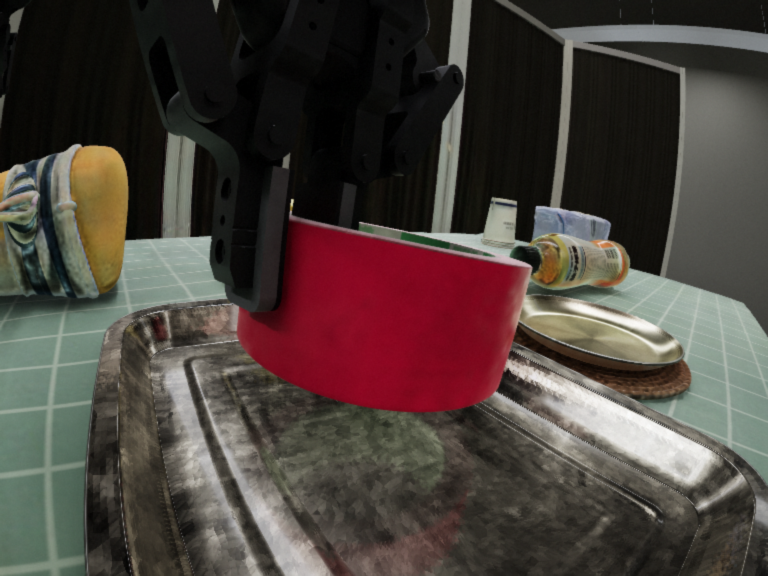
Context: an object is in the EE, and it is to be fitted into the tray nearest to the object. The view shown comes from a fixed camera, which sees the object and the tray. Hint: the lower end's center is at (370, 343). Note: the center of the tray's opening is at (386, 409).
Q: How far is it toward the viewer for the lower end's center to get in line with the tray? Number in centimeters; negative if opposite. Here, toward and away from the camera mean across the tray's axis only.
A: 2.85
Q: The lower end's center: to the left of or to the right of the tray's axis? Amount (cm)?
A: 0.82 cm left
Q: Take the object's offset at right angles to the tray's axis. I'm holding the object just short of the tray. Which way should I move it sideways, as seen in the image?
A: Right.
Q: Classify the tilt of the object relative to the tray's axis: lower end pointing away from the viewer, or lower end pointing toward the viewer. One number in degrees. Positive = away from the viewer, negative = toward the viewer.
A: -4
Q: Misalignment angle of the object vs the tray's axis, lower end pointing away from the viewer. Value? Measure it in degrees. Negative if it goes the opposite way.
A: -4
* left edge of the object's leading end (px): (245, 315)
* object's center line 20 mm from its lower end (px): (380, 293)
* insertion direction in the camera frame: [-0.11, 0.96, 0.26]
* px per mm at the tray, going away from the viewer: 1.6
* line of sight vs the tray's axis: 57°
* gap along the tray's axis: 1.09 cm
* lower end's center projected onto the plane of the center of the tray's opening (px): (367, 368)
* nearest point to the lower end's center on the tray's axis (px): (389, 381)
